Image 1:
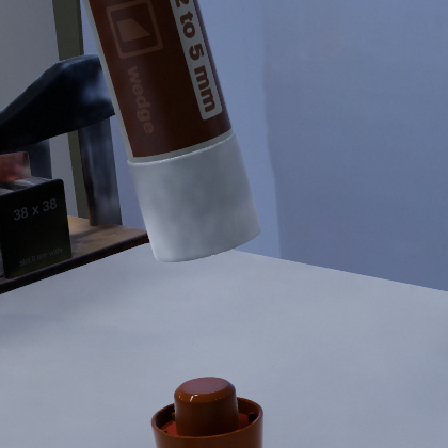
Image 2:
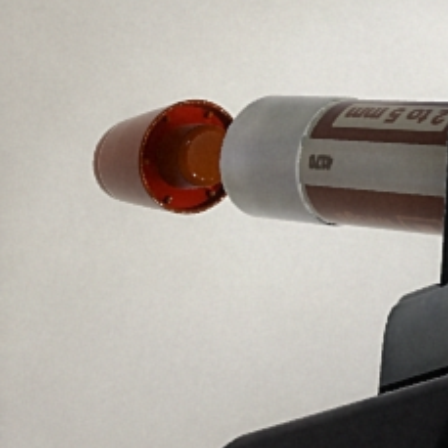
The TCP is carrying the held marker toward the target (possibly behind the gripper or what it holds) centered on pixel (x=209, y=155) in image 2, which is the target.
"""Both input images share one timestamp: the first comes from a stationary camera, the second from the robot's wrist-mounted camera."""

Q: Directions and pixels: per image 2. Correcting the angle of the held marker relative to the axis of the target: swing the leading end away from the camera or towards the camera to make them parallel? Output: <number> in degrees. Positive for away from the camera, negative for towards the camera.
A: 9

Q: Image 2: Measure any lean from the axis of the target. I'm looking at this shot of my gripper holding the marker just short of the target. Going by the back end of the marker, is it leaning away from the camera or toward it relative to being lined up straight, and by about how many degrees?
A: Away from the camera, 9°

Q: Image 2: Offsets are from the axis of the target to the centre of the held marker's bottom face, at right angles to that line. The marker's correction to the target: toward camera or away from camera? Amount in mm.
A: Away from camera, 3 mm.

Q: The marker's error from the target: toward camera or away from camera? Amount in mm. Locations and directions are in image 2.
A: Toward camera, 3 mm.

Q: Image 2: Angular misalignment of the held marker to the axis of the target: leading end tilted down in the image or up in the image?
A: up

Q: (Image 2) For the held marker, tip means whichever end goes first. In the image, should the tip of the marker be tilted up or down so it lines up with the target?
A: down

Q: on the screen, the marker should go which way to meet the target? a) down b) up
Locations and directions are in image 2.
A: b
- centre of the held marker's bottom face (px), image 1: [208, 244]
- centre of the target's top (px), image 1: [204, 385]
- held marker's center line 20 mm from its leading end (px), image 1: [175, 124]
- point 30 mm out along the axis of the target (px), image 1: [187, 210]
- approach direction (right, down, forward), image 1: [0.08, 0.93, 0.36]
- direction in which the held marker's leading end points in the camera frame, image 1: [0.26, 0.92, 0.31]
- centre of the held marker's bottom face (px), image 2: [268, 155]
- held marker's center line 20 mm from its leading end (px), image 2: [363, 162]
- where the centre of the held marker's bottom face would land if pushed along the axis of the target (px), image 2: [191, 160]
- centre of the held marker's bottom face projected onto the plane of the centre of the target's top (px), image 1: [221, 381]

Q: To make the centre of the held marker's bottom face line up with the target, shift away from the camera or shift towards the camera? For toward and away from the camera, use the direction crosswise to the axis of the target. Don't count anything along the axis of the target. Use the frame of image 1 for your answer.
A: towards

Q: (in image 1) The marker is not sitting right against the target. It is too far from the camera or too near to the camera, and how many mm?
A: Too far from the camera, by 1 mm.
